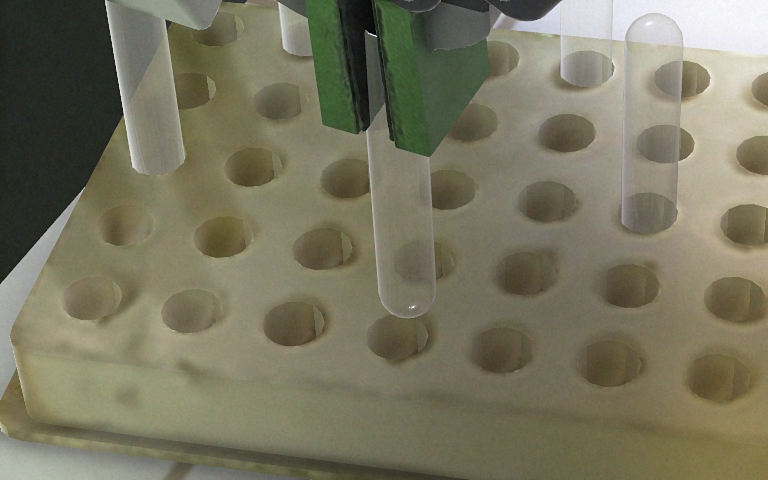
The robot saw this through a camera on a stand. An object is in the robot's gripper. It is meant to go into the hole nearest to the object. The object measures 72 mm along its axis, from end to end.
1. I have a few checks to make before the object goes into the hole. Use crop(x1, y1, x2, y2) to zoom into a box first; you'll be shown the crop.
crop(270, 180, 550, 460)
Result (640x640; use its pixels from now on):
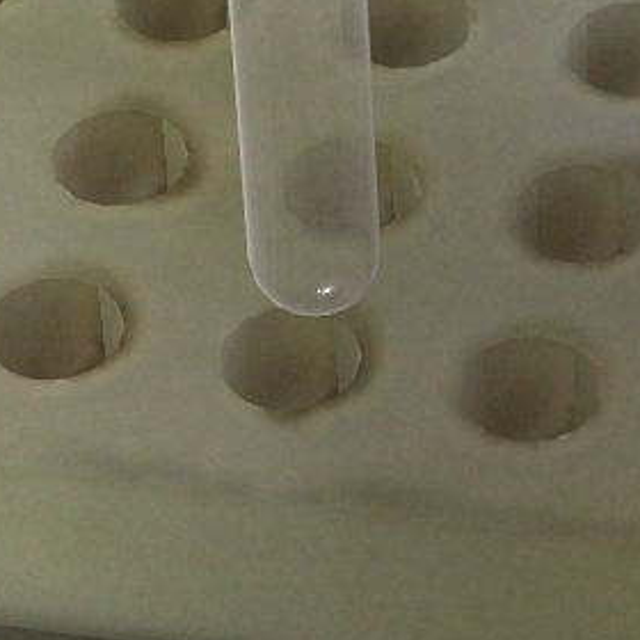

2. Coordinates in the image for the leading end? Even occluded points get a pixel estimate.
(317, 298)

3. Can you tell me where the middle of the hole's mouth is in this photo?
(289, 358)

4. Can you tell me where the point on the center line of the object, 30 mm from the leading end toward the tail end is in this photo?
(300, 37)

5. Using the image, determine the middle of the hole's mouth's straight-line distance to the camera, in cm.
48.4 cm

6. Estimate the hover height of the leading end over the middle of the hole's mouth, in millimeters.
3.0 mm

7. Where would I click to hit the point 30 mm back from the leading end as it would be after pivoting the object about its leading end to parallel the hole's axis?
(300, 45)

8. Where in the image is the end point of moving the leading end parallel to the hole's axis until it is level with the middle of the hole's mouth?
(318, 322)

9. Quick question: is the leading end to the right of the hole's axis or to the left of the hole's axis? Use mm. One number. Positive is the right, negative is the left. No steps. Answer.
2.7

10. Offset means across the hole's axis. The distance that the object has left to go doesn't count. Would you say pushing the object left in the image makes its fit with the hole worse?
No

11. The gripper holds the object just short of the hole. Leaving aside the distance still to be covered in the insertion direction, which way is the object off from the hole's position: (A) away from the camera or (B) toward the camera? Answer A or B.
A

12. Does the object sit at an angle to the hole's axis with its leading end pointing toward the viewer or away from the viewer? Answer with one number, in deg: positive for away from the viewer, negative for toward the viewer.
-2

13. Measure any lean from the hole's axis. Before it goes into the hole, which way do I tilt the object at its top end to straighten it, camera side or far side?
Camera side
